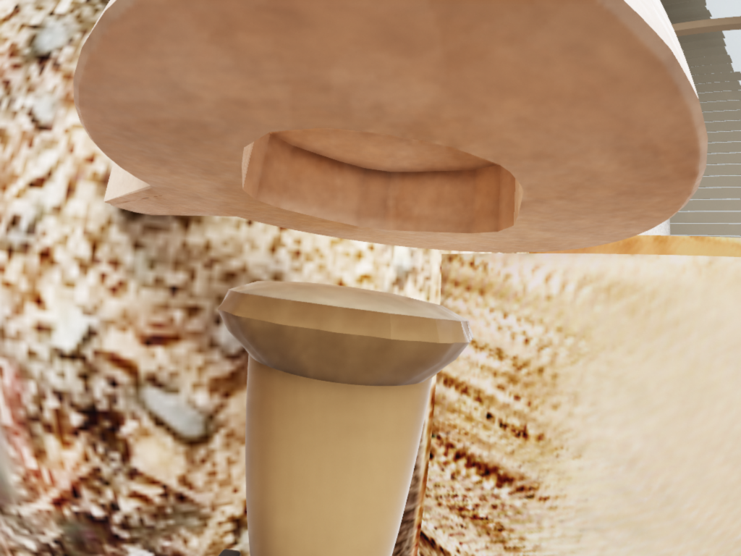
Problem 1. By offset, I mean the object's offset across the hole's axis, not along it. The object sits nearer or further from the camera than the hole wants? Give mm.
Further, 4.1 mm.
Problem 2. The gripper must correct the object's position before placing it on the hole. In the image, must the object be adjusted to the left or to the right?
To the right
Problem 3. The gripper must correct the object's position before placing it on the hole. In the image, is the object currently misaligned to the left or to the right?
To the left
